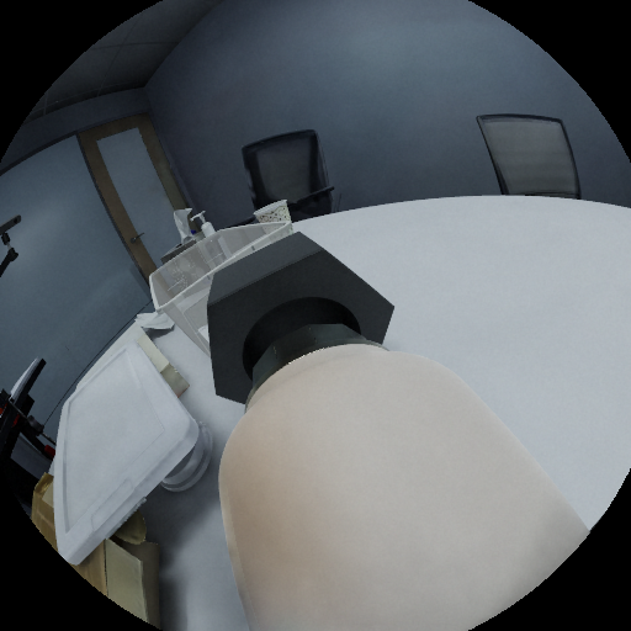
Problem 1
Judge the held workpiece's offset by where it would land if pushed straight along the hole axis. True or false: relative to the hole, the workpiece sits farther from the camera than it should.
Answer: False
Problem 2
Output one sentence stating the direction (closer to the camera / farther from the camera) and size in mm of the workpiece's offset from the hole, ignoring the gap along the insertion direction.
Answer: The workpiece is 11.8 mm closer to the camera.
